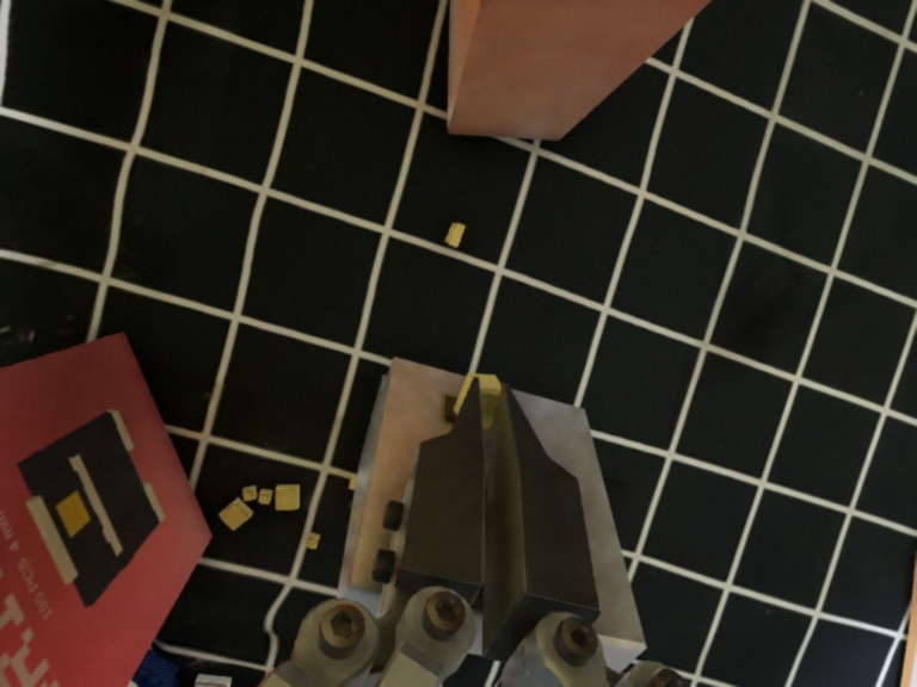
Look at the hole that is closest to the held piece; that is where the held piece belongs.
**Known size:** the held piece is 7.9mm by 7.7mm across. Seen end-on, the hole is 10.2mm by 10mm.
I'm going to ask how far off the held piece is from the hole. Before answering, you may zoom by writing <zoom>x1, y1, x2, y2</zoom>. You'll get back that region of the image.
<zoom>420, 340, 540, 460</zoom>
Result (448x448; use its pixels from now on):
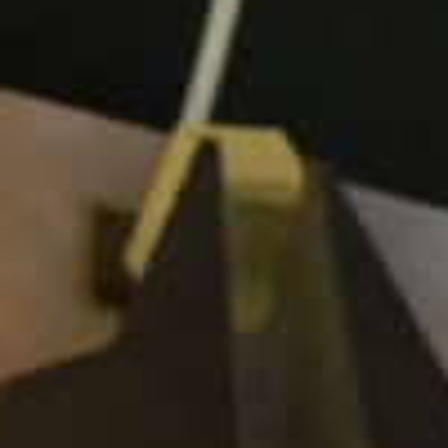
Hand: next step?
Tilt the held piece's rear end 5 deg towards the camera, pivoting on its leading end. Roll it 21 deg clockwise, as seen from its rear end. Shift the held piece 0.29 cm left and 0.29 cm away from the camera. Then guide it straight in.
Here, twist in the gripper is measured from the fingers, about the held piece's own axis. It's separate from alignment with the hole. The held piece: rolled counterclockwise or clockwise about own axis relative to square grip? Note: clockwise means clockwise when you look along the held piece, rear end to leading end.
counterclockwise
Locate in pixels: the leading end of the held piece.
(193, 296)
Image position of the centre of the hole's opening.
(159, 269)
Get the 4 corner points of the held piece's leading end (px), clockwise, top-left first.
(123, 257), (221, 260), (264, 335), (163, 335)
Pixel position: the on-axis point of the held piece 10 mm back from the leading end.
(243, 181)
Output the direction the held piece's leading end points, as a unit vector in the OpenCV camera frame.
[-0.32, 0.83, 0.47]
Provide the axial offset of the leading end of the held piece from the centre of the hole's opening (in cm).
0.15 cm
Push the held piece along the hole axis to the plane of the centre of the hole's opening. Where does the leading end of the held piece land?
(186, 311)
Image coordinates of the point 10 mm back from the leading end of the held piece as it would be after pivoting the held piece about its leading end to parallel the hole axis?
(244, 189)
